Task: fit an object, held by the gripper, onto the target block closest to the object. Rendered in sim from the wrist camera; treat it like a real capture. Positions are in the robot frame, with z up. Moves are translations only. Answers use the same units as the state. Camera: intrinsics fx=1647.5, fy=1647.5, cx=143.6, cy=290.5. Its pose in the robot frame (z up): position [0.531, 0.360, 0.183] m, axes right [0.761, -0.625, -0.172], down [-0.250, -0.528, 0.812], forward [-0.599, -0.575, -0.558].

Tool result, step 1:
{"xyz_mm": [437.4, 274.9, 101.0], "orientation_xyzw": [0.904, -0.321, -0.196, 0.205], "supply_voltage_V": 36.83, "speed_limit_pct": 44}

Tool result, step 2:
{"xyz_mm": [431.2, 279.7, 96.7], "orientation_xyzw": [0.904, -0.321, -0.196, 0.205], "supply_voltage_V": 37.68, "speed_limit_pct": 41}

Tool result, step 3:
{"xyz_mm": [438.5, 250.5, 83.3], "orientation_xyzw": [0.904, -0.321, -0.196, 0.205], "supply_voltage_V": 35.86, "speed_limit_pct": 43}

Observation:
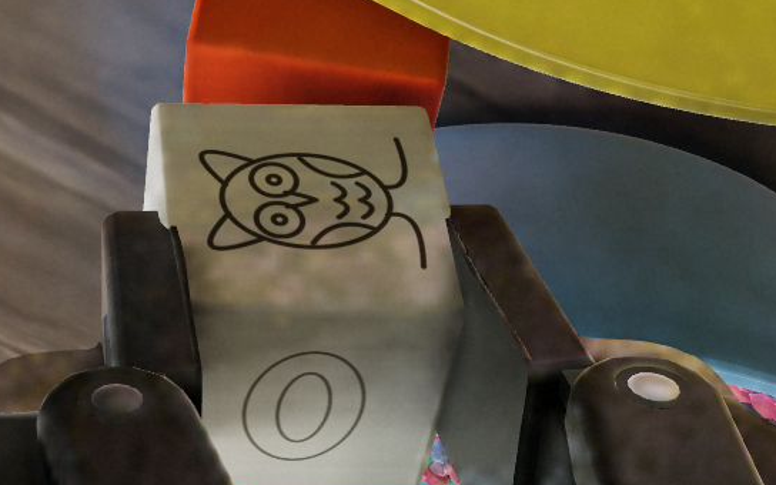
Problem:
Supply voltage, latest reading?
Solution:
35.86 V

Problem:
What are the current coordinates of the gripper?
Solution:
[438.5, 250.5, 83.3]

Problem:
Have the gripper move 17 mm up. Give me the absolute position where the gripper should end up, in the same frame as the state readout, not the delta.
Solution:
[438.5, 250.5, 100.3]

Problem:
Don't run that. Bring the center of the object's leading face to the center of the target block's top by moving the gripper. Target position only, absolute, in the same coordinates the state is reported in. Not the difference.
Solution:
[440.1, 249.1, 75.3]
